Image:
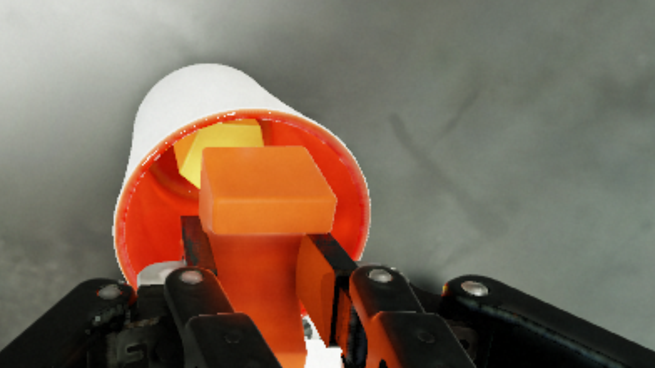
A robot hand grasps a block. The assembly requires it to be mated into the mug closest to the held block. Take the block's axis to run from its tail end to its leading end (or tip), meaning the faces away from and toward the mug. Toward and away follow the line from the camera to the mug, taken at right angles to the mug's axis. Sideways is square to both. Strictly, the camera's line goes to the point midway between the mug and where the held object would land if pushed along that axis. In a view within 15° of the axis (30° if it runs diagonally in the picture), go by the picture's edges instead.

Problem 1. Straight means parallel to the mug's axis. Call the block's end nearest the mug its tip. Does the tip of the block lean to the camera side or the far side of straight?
It leans to the camera side, by 5.0°.
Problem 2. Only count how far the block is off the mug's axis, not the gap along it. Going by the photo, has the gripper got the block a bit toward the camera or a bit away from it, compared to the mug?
A bit toward the camera, 11.6 mm.
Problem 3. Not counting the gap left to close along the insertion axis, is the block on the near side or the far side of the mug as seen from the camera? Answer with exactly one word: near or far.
near
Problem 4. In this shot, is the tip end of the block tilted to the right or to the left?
It's tilted to the right.
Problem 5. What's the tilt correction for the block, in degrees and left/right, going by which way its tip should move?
2.7° left
